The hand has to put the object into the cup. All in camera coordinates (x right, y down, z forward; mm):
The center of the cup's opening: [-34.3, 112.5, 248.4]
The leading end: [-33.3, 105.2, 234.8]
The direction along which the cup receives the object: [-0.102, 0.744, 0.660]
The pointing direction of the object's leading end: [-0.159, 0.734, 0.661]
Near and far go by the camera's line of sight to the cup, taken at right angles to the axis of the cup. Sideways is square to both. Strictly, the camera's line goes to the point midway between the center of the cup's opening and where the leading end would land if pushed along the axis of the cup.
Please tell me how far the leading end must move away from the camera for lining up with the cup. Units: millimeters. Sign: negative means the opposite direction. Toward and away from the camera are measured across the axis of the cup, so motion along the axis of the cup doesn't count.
5.3
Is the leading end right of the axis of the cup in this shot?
No
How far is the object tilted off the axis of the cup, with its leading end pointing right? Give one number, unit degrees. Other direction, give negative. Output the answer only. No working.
-3
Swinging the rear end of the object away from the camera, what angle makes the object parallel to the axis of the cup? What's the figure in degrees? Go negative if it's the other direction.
1
